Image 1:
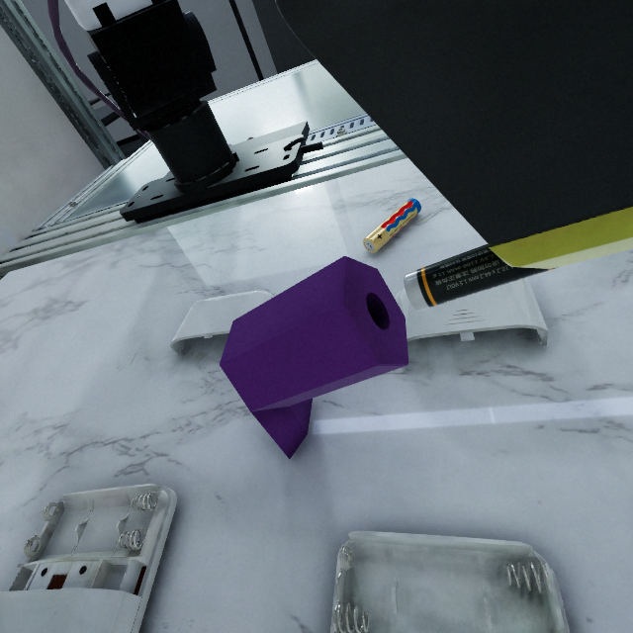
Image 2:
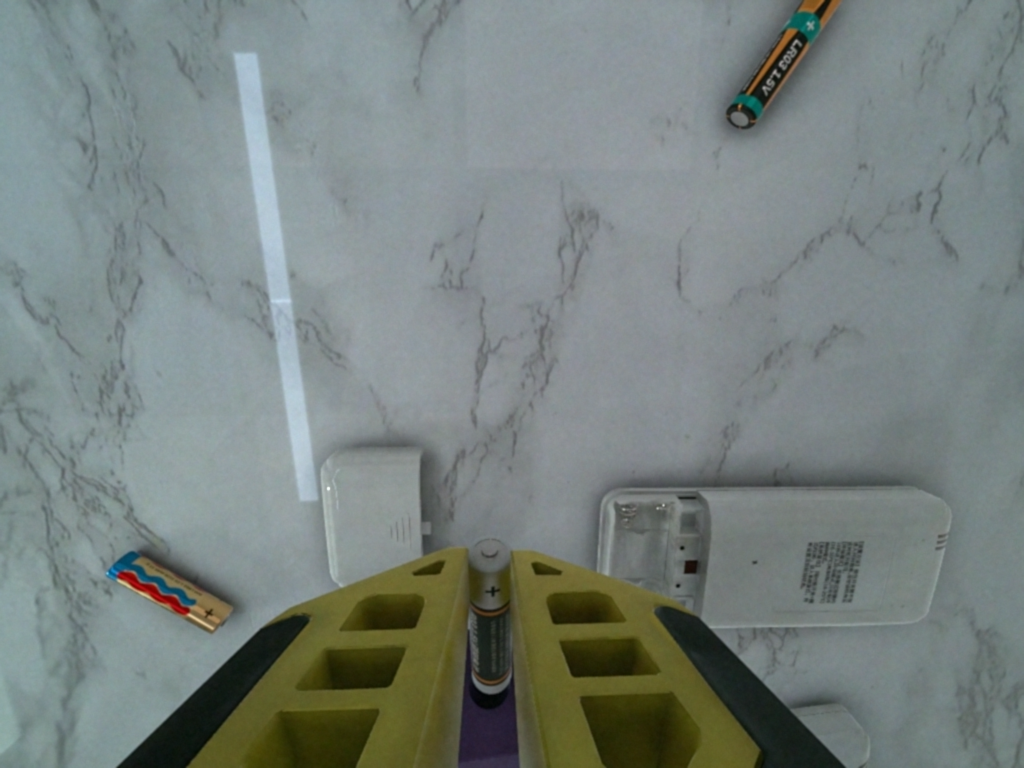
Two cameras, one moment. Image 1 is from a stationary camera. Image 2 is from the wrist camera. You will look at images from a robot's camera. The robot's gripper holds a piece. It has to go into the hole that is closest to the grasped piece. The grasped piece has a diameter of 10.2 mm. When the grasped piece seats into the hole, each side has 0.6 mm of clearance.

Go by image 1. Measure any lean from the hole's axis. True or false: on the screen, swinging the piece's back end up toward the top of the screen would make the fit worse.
False
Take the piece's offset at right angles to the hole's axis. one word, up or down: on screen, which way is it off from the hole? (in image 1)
up
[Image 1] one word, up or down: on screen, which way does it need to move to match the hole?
down
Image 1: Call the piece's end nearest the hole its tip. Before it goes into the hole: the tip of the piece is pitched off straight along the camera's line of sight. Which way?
Toward the lens
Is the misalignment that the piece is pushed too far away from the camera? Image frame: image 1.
No
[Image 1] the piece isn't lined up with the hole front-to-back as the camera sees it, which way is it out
forward, toward the camera
